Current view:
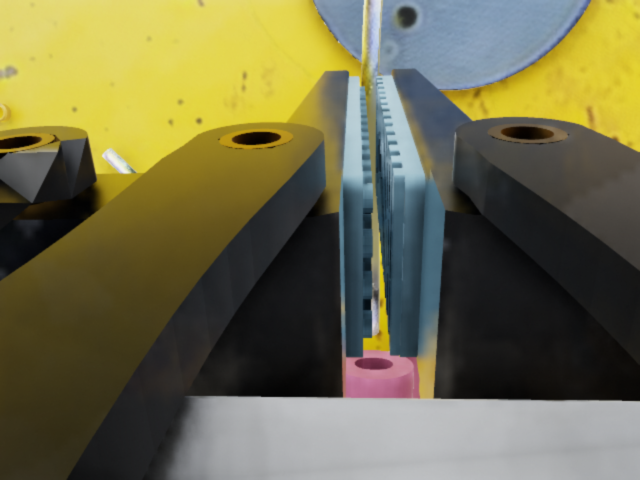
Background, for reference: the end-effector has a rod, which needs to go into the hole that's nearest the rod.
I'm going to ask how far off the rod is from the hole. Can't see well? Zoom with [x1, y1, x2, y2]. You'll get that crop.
[260, 200, 480, 420]
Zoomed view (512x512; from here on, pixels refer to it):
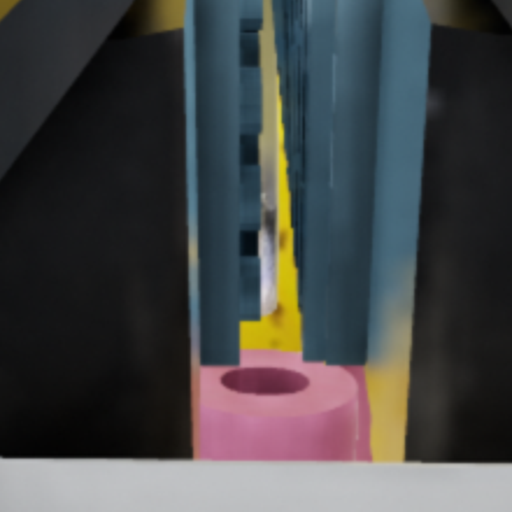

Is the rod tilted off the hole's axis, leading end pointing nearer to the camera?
no

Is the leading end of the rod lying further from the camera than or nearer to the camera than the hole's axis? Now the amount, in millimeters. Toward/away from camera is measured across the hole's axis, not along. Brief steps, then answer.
Leading end at x=259, y=308, hole at x=264, y=380
Gap along the axis ≈ 9.0 mm
Pushed straight in, it lands at x=257, y=394
Its miss has a component of 14.0 px nearer to the camera
Scale that way ≈ 3.67 px/mm
Offset = 14.0 / 3.67 = 3.8 mm
=> 3.8 mm nearer
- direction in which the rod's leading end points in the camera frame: [0.02, 0.91, 0.42]
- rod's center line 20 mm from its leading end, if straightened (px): x=265, y=110
